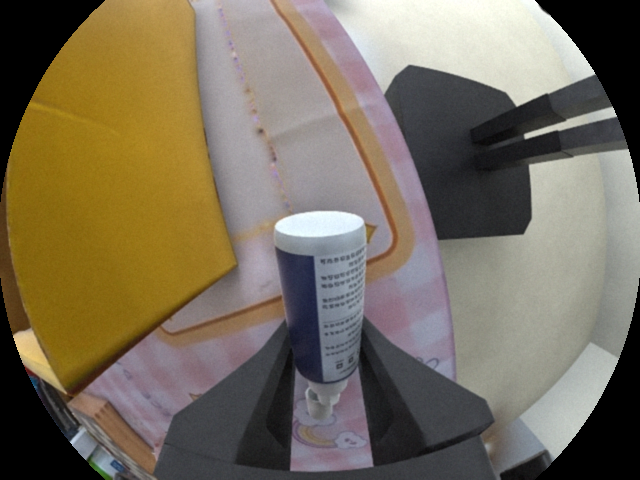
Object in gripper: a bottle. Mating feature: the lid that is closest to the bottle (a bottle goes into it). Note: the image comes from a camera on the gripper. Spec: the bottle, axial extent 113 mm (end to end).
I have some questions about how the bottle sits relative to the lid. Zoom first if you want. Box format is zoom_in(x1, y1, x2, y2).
zoom_in(300, 340, 410, 450)
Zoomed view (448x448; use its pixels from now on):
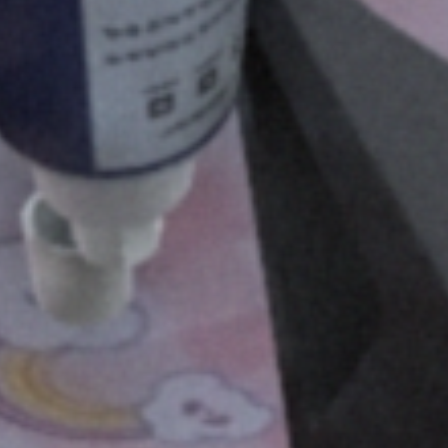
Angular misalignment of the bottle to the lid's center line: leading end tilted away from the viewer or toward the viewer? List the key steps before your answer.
If it were straight, the bottle would be seen about 42° from end-on
It's seen about 28° from end-on
Its back end leans 42 - 28 = 14° toward the viewer, so its leading end points away from the viewer
=> Away
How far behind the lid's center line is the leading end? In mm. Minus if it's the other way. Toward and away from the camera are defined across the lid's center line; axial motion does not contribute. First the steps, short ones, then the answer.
Leading end at (117, 233), lid at (77, 215)
Gap along the axis ≈ 4.7 mm
Pushed straight in, it lands at (118, 251)
Its miss has a component of 38.2 px toward the viewer
Scale that way ≈ 4.25 px/mm
Offset = 38.2 / 4.25 = 9.0 mm
=> -9.0
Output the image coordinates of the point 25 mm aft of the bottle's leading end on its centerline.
(113, 150)
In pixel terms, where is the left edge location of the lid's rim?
(30, 216)
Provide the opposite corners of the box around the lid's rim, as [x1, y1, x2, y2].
[31, 185, 124, 247]
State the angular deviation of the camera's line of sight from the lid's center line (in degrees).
43
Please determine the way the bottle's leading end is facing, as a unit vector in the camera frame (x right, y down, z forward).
[0.05, 0.93, 0.36]
